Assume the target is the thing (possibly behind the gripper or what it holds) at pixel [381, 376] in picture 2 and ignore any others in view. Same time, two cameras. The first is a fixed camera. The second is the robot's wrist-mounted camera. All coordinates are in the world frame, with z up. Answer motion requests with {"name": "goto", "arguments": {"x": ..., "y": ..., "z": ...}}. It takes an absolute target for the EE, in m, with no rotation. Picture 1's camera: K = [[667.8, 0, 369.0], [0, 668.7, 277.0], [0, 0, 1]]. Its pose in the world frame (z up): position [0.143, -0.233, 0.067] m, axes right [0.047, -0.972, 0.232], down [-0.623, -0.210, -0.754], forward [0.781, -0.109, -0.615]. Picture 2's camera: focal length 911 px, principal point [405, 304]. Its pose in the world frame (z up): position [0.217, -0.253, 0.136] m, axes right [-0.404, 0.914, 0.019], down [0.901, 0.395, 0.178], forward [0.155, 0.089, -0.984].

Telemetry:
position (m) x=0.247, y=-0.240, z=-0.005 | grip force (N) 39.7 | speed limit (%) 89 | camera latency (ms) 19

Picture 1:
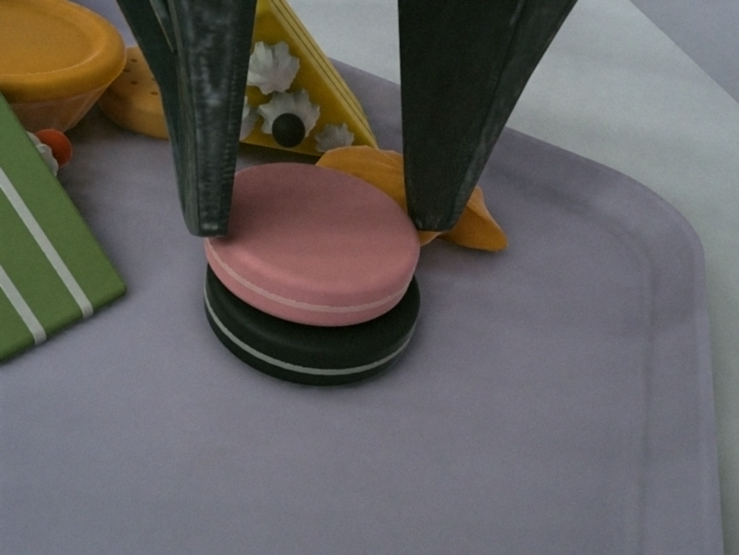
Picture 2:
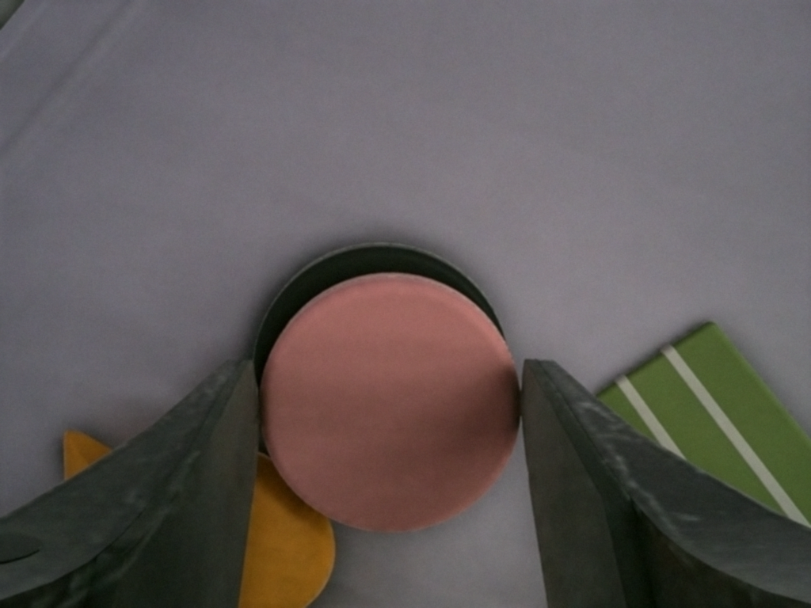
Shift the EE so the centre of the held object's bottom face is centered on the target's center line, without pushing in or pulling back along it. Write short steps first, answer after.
Now at x=0.247, y=-0.240, z=-0.005
Move by x=-0.002, y=-0.003, z=0.000
x: 0.247 - 0.002 = 0.245
y: -0.240 - 0.003 = -0.243
z: -0.005 + 0.000 = -0.005
Final answer: {"name": "goto", "arguments": {"x": 0.245, "y": -0.243, "z": -0.005}}
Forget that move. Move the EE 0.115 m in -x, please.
{"name": "goto", "arguments": {"x": 0.132, "y": -0.240, "z": -0.005}}
